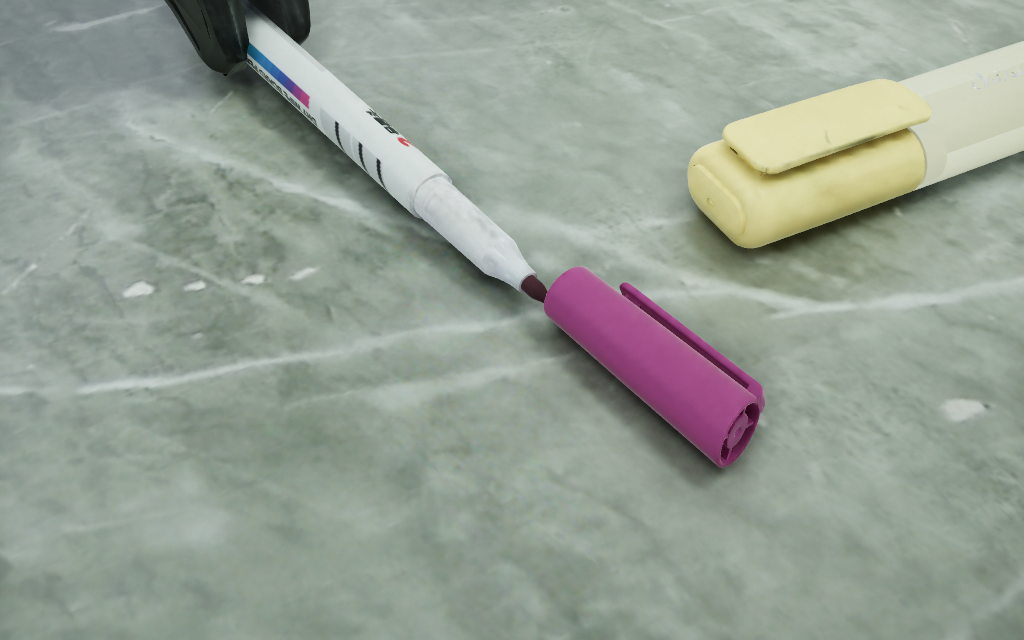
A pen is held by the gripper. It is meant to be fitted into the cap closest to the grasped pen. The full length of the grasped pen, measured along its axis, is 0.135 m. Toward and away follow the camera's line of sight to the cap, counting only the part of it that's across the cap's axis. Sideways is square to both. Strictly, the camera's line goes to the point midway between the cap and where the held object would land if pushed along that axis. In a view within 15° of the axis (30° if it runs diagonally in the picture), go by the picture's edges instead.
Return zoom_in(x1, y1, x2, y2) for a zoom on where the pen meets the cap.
zoom_in(470, 190, 640, 360)
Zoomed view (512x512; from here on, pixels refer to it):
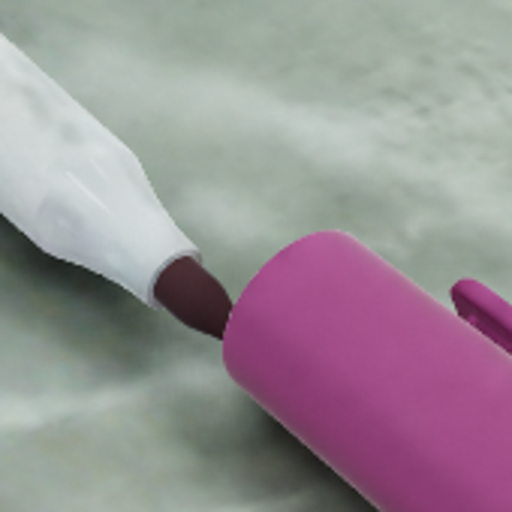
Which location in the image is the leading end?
(236, 334)
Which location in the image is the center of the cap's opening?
(293, 308)
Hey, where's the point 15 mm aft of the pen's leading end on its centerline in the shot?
(77, 192)
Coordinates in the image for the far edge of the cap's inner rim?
(326, 337)
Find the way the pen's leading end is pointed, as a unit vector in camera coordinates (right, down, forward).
[0.61, 0.57, -0.54]
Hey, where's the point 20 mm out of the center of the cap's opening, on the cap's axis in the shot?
(80, 134)
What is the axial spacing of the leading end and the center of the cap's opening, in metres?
0.001
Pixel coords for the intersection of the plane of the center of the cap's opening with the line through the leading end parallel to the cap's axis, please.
(246, 342)
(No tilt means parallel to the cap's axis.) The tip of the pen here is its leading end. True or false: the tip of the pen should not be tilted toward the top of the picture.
False
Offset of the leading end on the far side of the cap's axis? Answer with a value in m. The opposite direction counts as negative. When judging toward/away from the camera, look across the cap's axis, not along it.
-0.002
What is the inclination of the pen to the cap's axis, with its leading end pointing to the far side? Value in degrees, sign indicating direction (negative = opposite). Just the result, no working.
1
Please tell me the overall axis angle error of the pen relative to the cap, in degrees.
2
